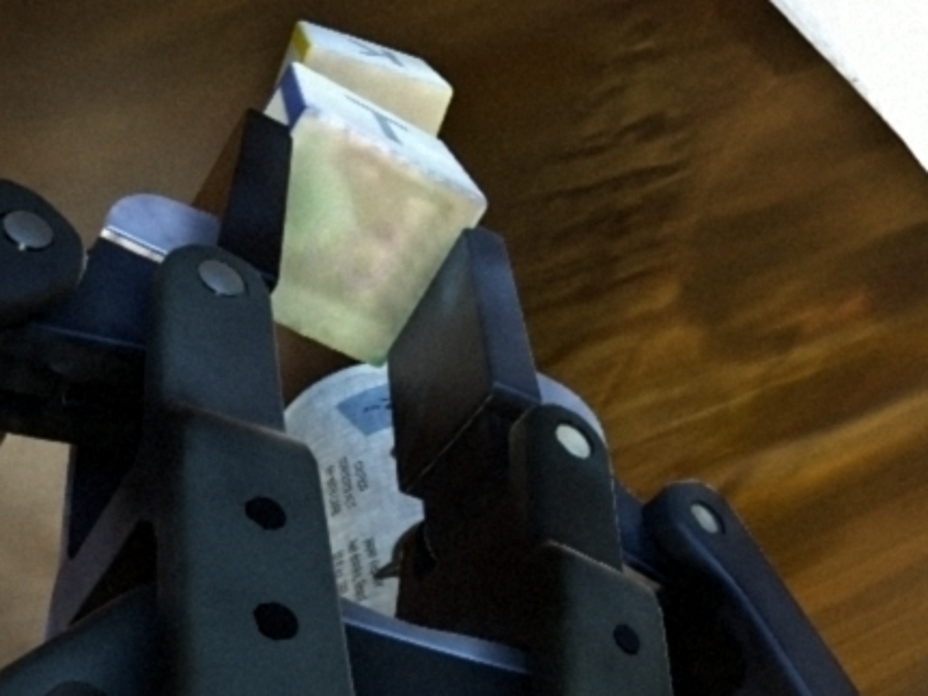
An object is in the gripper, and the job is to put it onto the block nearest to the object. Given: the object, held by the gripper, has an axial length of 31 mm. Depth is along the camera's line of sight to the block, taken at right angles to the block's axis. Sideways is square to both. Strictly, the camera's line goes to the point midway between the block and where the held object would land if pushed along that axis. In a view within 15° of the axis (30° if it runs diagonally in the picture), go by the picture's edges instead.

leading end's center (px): (324, 177)
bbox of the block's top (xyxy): [260, 41, 456, 228]
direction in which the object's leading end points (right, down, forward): [-0.13, -0.27, 0.95]
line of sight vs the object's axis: 19°
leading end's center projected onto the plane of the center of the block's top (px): (310, 141)
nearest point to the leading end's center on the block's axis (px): (377, 172)
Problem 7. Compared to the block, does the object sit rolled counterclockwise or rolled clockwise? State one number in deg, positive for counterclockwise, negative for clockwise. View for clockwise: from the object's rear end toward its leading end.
-11
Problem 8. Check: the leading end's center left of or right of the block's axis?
left
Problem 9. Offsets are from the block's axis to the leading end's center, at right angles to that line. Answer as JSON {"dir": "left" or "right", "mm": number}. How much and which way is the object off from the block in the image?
{"dir": "left", "mm": 8.4}
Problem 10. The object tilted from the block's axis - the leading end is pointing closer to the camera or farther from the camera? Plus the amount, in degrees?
0°
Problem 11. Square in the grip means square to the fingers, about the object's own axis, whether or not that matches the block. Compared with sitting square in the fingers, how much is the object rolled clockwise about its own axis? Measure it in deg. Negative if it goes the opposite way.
1
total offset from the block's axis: 9.1 mm
